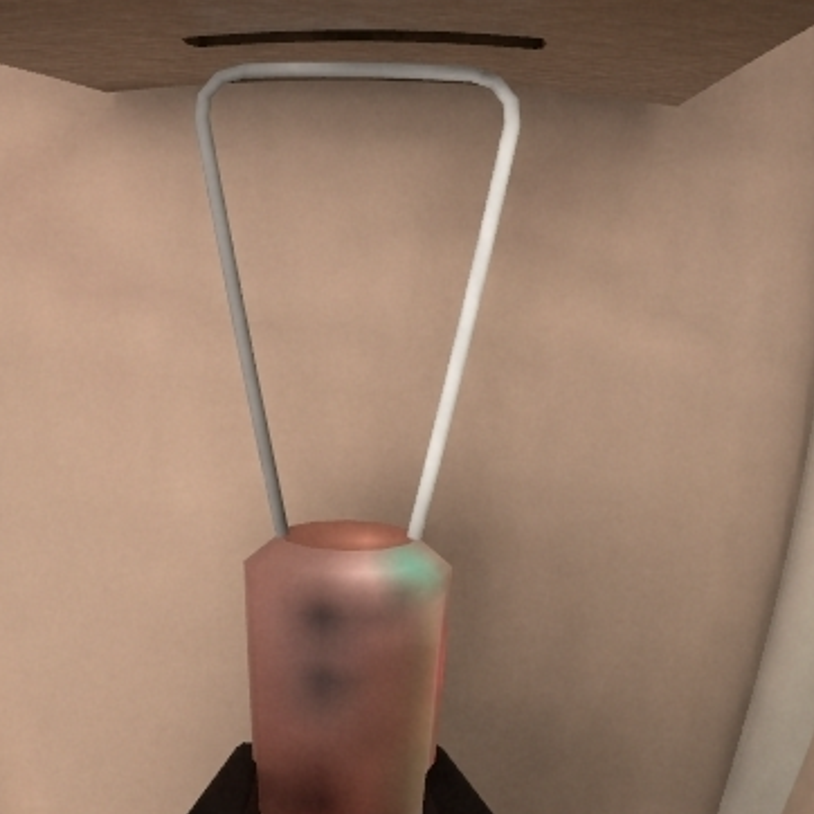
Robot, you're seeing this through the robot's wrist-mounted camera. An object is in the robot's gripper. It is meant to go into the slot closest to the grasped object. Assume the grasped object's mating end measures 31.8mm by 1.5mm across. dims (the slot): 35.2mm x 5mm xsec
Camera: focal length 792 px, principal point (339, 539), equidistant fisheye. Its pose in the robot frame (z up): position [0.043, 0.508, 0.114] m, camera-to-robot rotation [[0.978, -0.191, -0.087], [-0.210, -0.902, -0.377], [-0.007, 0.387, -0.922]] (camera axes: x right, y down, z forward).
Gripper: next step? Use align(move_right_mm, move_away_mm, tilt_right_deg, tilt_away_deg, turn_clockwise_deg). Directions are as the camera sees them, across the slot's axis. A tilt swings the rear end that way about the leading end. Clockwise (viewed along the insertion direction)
align(0.1, -1.2, -1, 0, -9)
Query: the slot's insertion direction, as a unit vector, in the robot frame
[0.24, 0.97, 0.00]
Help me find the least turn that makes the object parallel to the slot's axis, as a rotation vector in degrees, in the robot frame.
[0, 0, -1]
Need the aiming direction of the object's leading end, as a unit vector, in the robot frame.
[0.22, 0.97, 0.00]
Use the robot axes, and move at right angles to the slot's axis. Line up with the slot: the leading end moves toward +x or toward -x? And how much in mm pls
+x, 0.1 mm
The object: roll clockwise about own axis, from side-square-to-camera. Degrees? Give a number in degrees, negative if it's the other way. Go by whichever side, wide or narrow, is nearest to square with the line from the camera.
0
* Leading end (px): (358, 61)
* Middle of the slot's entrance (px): (360, 35)
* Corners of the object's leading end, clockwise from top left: (214, 62), (502, 67), (499, 70), (217, 65)
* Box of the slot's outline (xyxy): [176, 38, 549, 50]
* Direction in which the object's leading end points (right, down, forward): [0.01, -0.92, -0.39]
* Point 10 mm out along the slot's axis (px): (356, 133)
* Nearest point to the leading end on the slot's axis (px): (359, 59)
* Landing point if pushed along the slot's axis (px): (358, 38)
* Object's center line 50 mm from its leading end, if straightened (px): (340, 540)
